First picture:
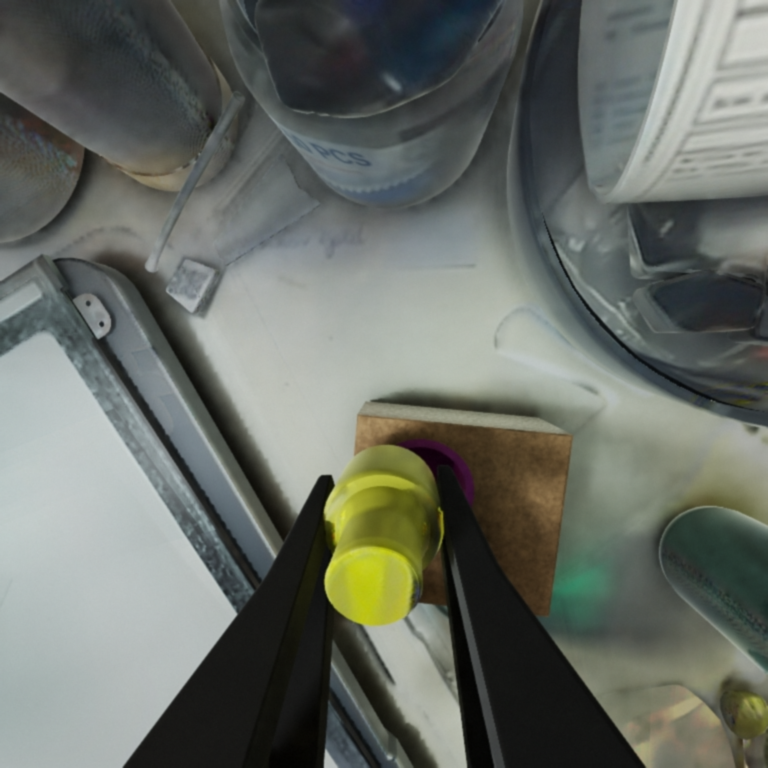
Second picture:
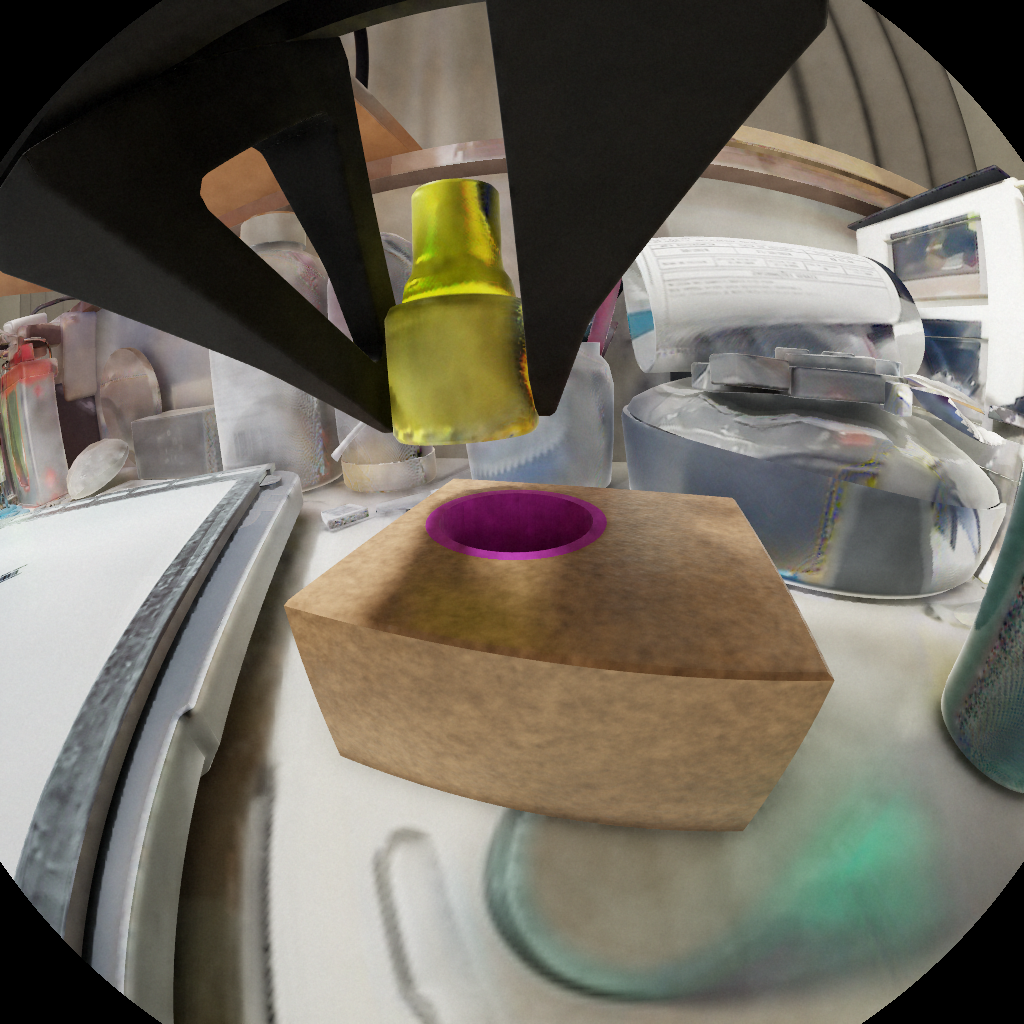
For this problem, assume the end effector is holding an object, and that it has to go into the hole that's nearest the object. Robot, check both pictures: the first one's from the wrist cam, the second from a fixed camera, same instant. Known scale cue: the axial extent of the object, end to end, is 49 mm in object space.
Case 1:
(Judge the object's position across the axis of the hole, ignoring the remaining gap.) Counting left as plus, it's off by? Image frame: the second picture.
8.7 mm

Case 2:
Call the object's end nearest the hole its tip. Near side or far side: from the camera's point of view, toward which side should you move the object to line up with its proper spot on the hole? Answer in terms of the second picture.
Near side
